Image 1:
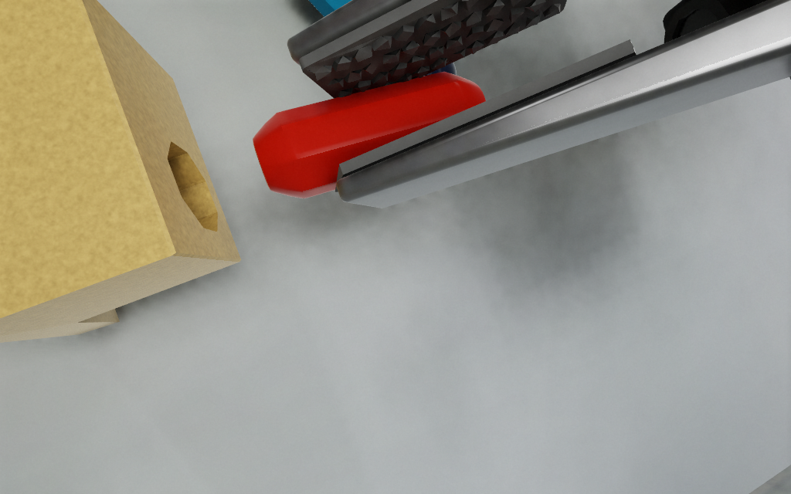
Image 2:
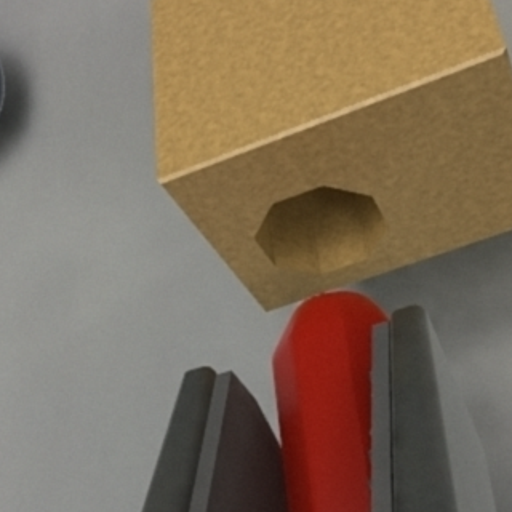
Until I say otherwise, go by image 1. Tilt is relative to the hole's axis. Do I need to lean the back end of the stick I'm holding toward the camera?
Yes.
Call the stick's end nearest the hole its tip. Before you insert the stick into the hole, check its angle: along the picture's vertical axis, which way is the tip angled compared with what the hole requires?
Up
